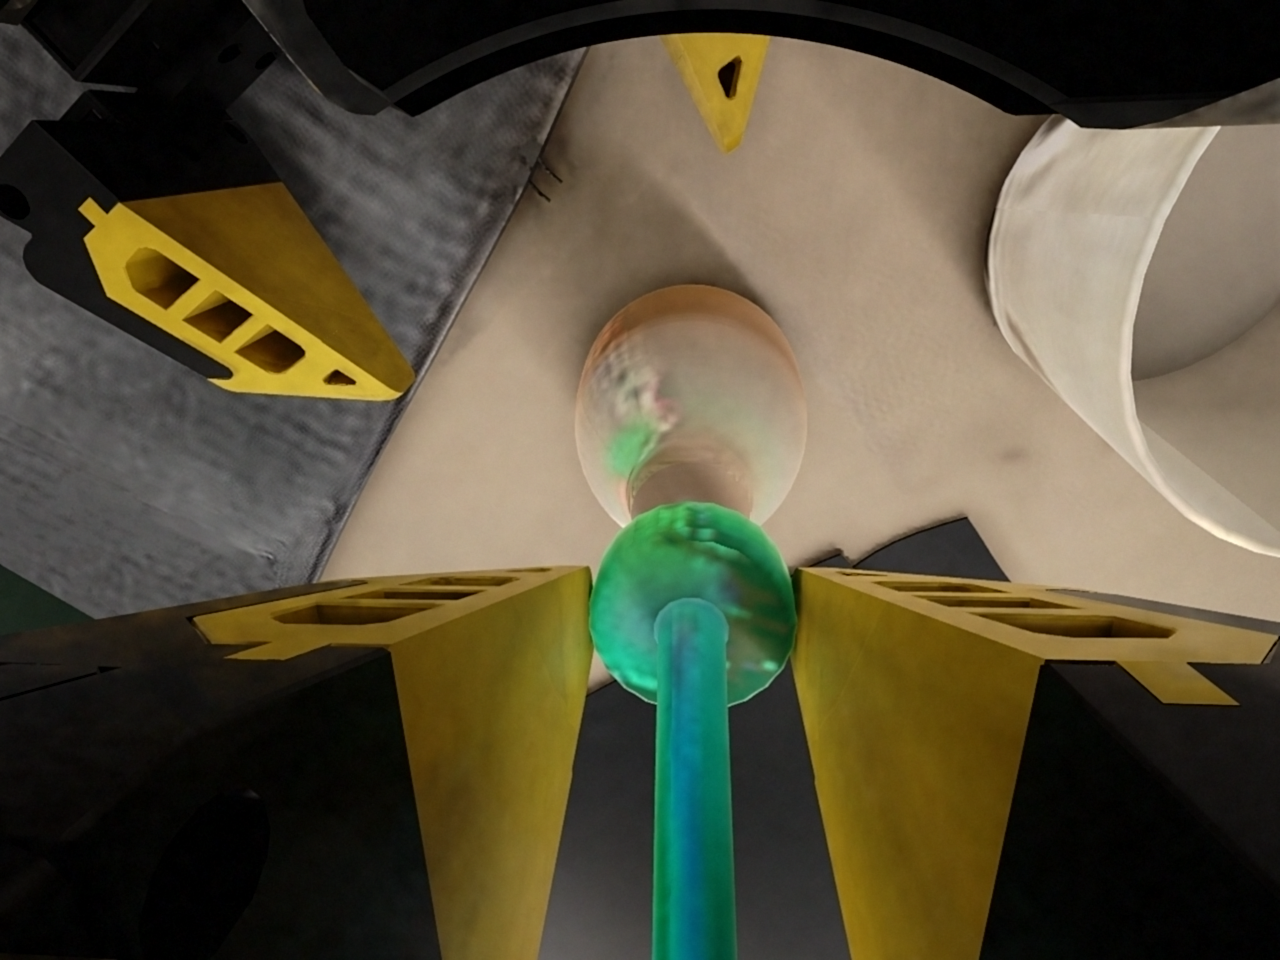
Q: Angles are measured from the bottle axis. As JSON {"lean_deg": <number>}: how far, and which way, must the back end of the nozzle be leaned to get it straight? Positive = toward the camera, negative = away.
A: {"lean_deg": -7.8}
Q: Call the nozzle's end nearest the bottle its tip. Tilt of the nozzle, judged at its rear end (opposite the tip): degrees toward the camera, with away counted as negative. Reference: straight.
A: 7.8°
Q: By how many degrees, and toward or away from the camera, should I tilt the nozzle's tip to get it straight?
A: 7.8 degrees, toward the camera.
